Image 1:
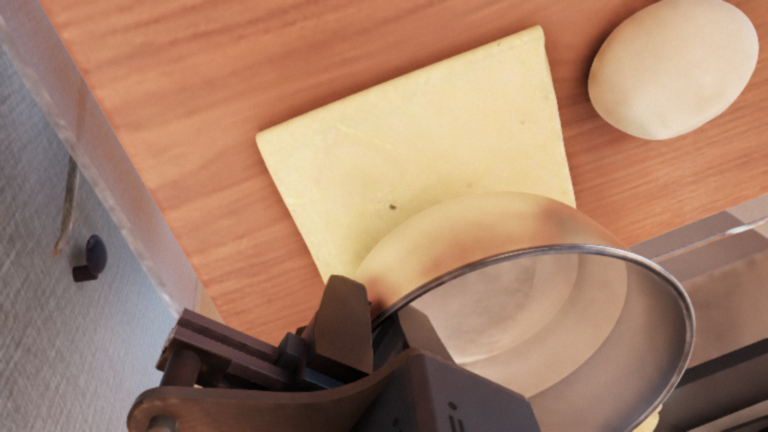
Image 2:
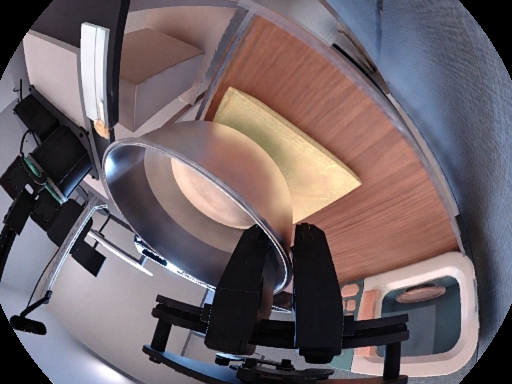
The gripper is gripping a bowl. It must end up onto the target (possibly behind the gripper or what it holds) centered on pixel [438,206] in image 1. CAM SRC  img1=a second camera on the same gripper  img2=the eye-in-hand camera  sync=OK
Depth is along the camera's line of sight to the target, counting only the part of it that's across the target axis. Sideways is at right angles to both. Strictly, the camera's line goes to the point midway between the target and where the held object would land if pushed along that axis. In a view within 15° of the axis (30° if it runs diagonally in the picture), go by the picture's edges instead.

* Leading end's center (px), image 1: (470, 287)
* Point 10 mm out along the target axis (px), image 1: (445, 218)
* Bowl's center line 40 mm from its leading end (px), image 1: (504, 371)
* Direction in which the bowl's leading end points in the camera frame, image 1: [-0.17, -0.59, 0.79]
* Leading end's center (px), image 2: (220, 185)
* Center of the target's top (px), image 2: (261, 183)
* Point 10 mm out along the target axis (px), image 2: (258, 193)
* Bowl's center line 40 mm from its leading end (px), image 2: (187, 229)
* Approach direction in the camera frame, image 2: [0.28, -0.74, 0.61]
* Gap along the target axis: 2.01 cm
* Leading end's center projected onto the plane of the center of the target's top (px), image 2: (231, 165)
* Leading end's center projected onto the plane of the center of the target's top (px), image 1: (454, 259)
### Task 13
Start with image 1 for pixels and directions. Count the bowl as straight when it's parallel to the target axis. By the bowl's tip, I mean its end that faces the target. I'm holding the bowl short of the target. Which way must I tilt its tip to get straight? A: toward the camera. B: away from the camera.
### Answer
B
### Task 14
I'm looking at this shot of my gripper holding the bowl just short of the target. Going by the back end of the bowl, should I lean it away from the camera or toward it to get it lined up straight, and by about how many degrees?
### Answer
Toward the camera, 6.1°
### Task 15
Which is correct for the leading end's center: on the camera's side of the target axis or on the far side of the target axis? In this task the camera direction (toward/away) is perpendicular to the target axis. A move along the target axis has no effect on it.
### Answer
Far side
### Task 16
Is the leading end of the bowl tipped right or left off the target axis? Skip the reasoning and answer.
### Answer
Right
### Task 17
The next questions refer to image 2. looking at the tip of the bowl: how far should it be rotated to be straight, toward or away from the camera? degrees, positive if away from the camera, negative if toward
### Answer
-5.7°
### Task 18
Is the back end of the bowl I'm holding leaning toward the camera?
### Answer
Yes.
